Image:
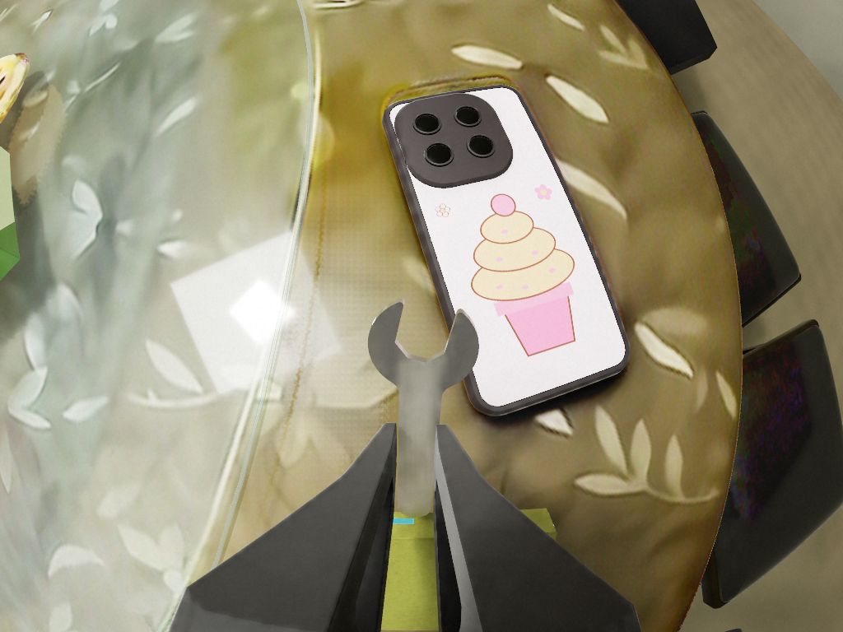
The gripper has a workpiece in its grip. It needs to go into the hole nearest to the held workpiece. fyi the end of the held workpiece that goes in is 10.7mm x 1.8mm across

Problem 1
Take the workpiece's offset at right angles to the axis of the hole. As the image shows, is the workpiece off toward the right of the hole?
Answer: Yes
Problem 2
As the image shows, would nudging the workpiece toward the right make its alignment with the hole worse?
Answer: Yes
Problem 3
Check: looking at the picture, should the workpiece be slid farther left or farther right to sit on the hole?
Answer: Farther left
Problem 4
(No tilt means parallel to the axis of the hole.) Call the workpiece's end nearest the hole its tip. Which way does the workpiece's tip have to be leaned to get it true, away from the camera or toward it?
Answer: Toward
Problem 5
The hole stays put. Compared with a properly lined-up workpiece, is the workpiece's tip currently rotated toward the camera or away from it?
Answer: The tip is rotated 15.5° away from the camera.
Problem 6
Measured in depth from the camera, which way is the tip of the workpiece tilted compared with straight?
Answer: Away from the camera
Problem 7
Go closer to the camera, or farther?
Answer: Farther.
